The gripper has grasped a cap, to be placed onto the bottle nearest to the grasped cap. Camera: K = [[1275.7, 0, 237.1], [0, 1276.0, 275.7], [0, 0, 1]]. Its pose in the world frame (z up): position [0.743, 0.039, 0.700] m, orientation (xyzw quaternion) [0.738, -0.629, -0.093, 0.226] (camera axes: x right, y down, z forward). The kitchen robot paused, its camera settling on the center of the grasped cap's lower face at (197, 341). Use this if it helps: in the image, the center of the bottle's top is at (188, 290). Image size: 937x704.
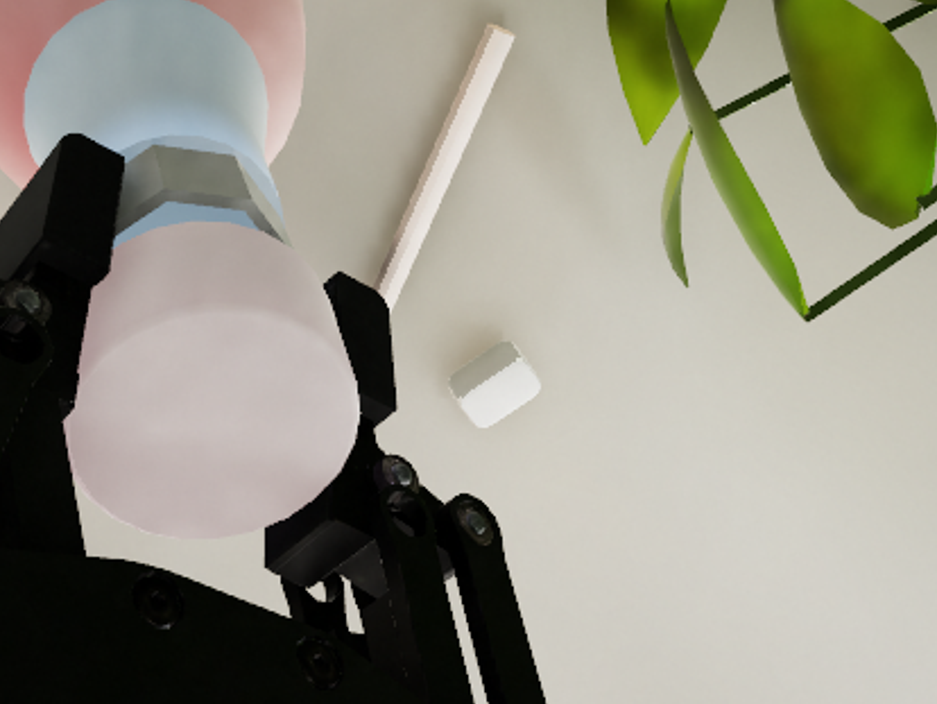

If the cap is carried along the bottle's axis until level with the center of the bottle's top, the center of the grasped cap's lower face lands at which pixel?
(195, 331)
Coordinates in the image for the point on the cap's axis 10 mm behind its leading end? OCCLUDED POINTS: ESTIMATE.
(207, 396)
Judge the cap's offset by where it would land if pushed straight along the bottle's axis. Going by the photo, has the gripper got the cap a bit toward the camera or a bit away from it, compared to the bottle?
A bit away from the camera, 5.2 mm.
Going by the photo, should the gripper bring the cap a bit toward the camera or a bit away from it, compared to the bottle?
A bit toward the camera, 5.2 mm.
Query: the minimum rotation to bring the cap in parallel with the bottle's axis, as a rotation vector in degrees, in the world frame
[1, 5, 0]
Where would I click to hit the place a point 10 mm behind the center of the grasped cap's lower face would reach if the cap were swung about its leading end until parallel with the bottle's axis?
(209, 389)
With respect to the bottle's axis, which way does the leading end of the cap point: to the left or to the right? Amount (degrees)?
2 deg right
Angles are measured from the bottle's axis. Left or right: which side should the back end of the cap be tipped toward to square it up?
Right
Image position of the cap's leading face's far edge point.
(223, 445)
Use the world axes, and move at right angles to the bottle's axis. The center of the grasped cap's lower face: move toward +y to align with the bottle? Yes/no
yes
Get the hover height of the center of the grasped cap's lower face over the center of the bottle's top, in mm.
2.1
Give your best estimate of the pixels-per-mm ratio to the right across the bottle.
9.2
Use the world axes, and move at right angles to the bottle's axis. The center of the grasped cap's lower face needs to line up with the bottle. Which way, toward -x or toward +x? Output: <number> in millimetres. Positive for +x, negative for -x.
5.0
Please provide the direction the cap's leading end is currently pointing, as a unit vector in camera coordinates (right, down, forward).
[-0.12, -0.52, 0.85]
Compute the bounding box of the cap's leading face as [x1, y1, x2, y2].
[59, 221, 333, 448]
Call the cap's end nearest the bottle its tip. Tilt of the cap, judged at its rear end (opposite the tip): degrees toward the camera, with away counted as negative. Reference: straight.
-4°
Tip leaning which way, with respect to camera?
Toward the camera.
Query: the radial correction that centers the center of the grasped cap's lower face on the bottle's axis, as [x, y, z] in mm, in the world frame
[5.0, 1.7, 0.0]
